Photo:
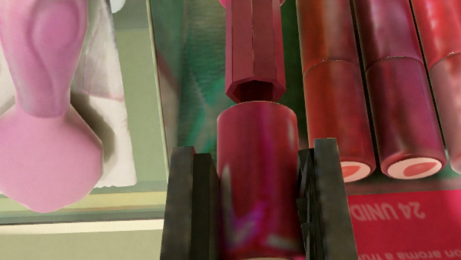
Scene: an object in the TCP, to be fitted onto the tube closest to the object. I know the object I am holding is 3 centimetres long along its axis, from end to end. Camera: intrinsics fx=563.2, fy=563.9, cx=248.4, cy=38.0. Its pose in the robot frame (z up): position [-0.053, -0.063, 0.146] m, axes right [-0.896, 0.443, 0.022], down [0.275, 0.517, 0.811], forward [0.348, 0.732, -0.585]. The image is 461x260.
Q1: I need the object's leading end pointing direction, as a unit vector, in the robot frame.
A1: [0.00, -0.01, -1.00]
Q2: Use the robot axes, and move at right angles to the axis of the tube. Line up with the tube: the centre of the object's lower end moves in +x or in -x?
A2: -x
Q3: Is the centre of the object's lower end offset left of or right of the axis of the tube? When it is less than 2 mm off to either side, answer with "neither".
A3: neither
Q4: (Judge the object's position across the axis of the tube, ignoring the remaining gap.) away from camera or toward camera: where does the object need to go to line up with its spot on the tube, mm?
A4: toward camera, 3.4 mm
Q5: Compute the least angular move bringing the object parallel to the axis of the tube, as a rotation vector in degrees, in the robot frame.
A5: [0, 0, 0]
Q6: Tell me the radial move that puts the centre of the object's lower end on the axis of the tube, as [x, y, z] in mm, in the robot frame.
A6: [-1.4, -3.2, 0.0]
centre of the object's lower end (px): (256, 119)
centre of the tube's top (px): (255, 92)
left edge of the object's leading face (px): (217, 120)
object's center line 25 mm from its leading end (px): (261, 238)
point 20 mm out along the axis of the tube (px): (258, 182)
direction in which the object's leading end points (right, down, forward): [-0.03, -0.81, 0.58]
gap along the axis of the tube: 4.6 mm
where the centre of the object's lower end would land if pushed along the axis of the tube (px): (256, 100)
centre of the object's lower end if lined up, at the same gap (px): (256, 111)
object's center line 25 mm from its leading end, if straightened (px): (260, 238)
